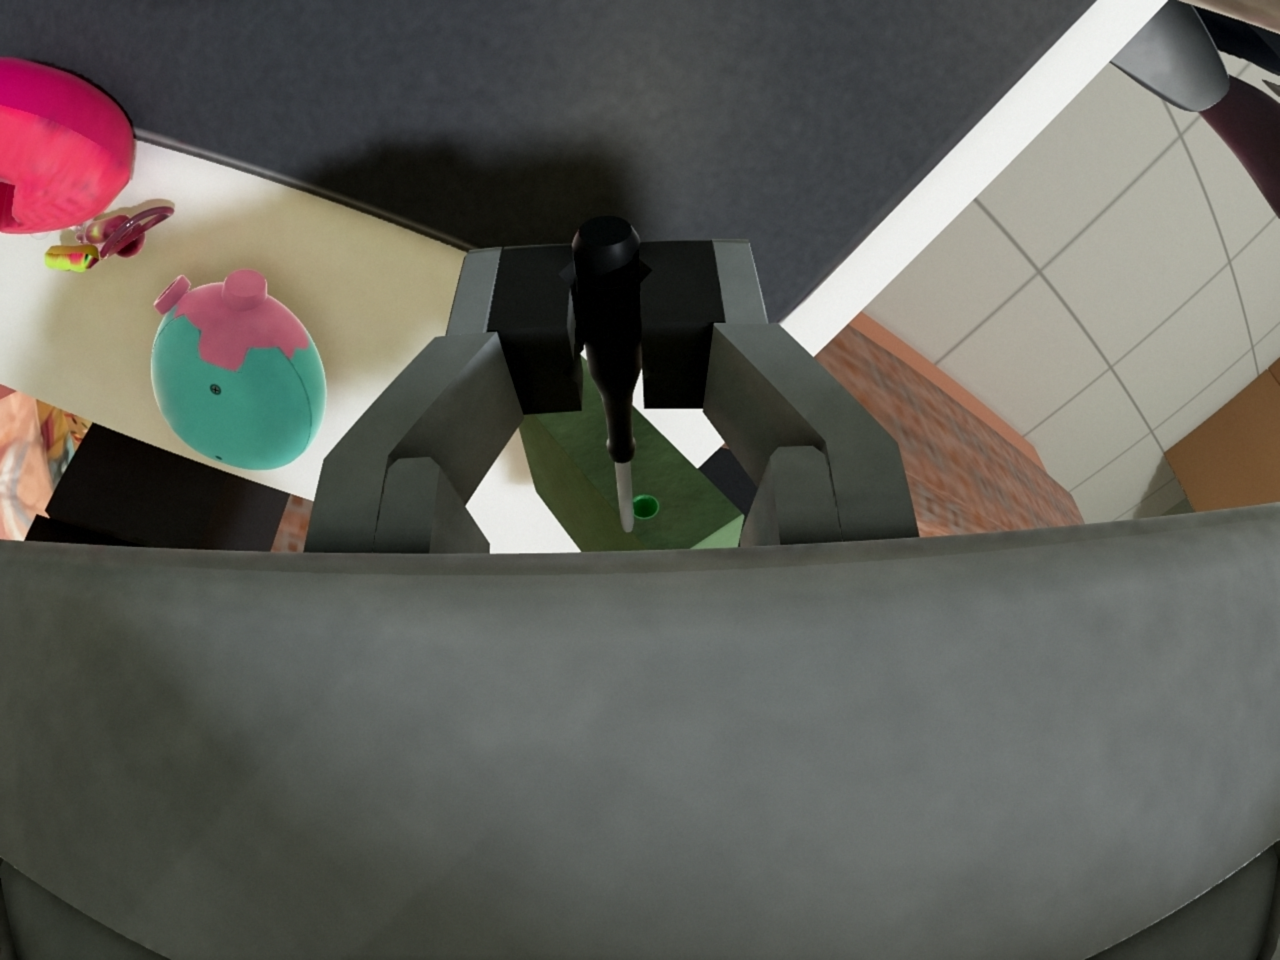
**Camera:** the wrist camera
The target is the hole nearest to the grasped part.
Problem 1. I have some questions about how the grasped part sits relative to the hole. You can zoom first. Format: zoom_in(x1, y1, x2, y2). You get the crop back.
zoom_in(540, 430, 700, 590)
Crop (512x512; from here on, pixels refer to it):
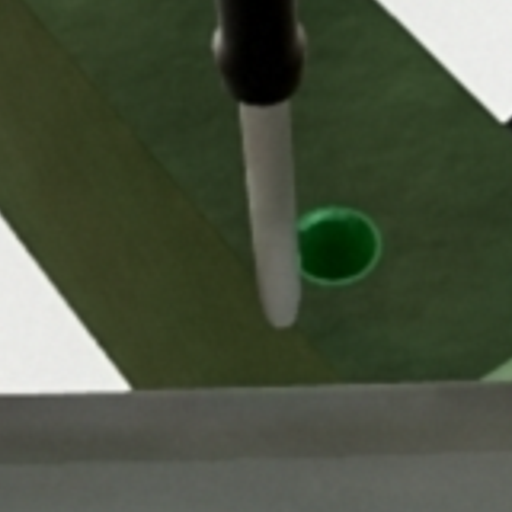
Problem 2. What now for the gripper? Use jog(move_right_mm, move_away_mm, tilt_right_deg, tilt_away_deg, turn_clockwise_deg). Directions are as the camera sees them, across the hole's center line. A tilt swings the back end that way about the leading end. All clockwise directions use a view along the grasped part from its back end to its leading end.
jog(4.4, 7.2, 0, 8, 0)
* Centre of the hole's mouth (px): [333, 245]
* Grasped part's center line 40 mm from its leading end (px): [258, 34]
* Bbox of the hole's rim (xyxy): [291, 210, 376, 280]
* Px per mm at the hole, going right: 12.5
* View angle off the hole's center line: 35°
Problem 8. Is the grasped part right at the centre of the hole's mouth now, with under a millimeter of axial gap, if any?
Yes
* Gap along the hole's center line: 0 mm
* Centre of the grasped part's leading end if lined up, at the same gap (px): [333, 244]
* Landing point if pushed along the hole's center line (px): [282, 323]
